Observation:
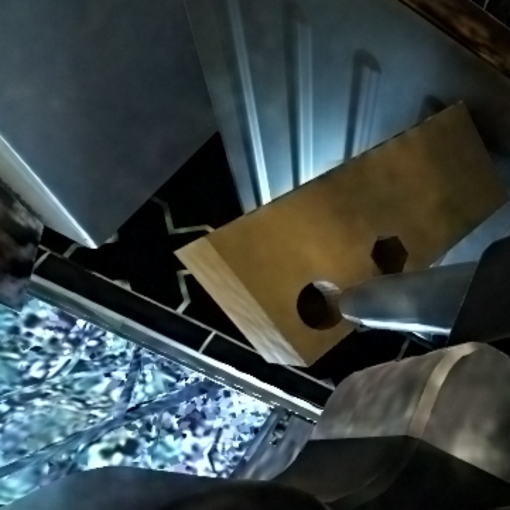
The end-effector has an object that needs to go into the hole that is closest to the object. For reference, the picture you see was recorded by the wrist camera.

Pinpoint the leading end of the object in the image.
x=354, y=303
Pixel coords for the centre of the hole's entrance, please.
x=322, y=305
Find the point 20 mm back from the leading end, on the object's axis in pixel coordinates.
x=395, y=302
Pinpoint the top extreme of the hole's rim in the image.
x=319, y=280
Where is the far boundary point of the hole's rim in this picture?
x=345, y=303
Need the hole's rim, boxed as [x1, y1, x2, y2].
[296, 280, 345, 330]
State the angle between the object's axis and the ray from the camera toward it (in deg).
26
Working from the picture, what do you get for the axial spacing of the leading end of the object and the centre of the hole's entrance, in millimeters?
16
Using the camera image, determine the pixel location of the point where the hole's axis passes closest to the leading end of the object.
x=349, y=302
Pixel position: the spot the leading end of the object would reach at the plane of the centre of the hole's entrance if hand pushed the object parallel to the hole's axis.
x=327, y=305
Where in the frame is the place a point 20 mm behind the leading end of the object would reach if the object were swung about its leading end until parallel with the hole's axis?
x=397, y=299
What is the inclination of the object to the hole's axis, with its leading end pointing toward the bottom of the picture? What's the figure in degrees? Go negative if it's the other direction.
-1
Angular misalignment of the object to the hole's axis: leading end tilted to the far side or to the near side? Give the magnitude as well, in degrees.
2 degrees to the far side
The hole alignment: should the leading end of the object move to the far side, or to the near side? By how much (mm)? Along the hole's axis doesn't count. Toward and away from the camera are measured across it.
2 mm to the near side
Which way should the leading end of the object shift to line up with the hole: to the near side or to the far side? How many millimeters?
2 mm to the near side
